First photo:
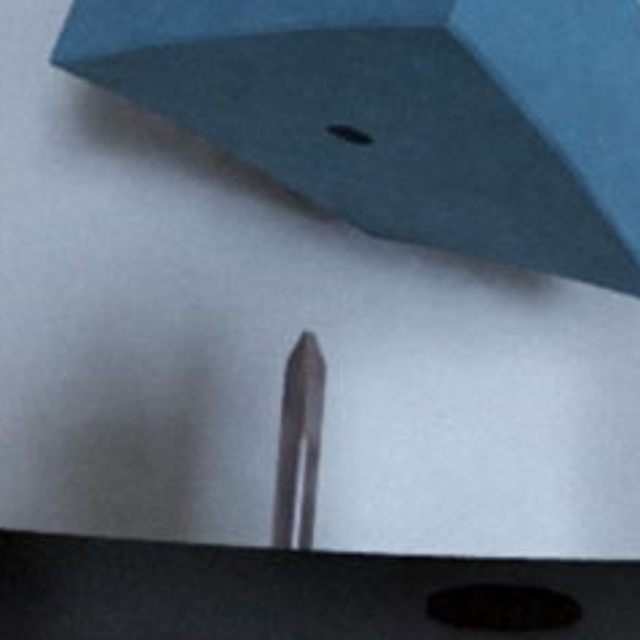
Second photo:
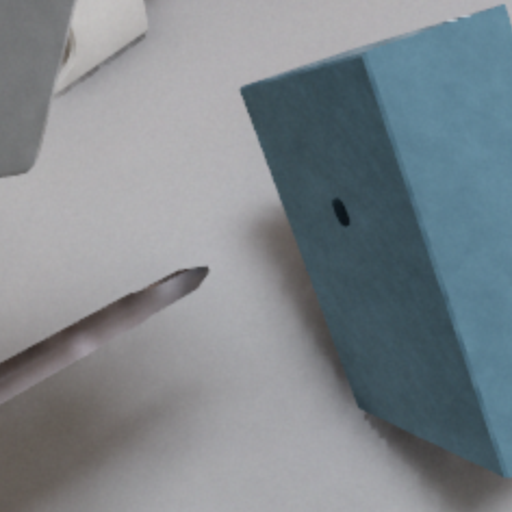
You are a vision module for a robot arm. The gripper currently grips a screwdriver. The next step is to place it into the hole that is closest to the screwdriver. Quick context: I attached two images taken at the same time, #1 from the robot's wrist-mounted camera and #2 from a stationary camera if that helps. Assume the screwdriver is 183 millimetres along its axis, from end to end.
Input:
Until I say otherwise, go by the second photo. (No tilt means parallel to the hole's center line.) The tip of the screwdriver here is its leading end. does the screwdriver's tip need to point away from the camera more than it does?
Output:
no
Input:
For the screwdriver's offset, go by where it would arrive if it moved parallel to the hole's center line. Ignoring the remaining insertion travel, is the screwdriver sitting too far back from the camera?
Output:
No.
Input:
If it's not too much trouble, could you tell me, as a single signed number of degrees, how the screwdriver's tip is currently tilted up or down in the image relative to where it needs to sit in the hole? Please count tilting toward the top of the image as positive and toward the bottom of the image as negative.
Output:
+6°
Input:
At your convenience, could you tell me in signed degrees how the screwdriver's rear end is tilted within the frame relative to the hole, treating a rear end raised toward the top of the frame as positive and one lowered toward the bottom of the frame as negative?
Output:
-6°
